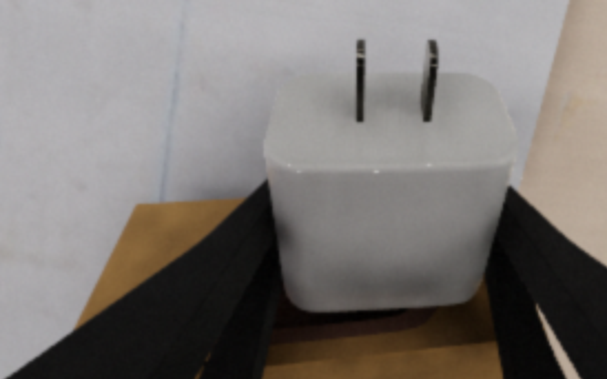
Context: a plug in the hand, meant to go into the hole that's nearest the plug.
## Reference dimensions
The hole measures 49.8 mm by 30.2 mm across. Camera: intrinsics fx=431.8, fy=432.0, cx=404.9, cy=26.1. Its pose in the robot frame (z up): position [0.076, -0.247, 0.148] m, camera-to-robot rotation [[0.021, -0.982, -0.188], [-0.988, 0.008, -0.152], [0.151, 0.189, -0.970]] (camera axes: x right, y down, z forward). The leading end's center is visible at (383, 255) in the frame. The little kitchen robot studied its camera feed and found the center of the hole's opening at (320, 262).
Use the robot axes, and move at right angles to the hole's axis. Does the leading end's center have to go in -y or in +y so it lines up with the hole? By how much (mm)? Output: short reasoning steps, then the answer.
Move right ≈ -16.1 mm, along [-0.01, -1.00, 0.04]
Move away from the camera ≈ 1.6 mm, along [0.31, -0.04, -0.95]
y: -16.1 × -1.0 + 1.6 × -0.04 = 16.0 mm
Answer: +y, 16.0 mm
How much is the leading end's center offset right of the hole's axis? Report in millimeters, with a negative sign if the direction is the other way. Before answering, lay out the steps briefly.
Leading end at (383, 255), hole at (320, 262)
Gap along the axis ≈ 4.2 mm
Pushed straight in, it lands at (383, 265)
Its miss has a component of 62.5 px right
Scale that way ≈ 3.88 px/mm
Offset = 62.5 / 3.88 = 16.1 mm
Answer: 16.1
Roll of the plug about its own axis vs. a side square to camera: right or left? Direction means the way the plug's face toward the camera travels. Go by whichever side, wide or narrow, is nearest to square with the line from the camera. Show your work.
Across its leading end, its midline runs from (290, 258) to (473, 251)
Square to the camera, that would run from (292, 249) to (474, 260)
So it's rolled about 6° right
Answer: Right
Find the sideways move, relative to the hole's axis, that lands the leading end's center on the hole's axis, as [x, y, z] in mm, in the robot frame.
[0.7, 16.0, -2.2]
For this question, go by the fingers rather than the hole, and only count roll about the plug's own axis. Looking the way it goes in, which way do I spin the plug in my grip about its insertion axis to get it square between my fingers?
Clockwise
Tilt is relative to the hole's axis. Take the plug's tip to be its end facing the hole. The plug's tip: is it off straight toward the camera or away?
Away, by 2°.
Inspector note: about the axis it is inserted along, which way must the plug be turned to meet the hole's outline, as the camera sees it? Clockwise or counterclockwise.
counterclockwise
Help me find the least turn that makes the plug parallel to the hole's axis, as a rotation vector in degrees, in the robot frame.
[0, 2, 0]
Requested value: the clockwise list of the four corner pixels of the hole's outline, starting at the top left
(233, 218), (408, 207), (424, 314), (202, 336)
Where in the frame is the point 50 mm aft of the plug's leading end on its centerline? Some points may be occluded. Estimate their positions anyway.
(393, 106)
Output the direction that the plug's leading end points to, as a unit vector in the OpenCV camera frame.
[-0.06, 0.86, 0.51]
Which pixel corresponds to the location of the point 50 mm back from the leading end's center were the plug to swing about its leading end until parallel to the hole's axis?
(394, 99)
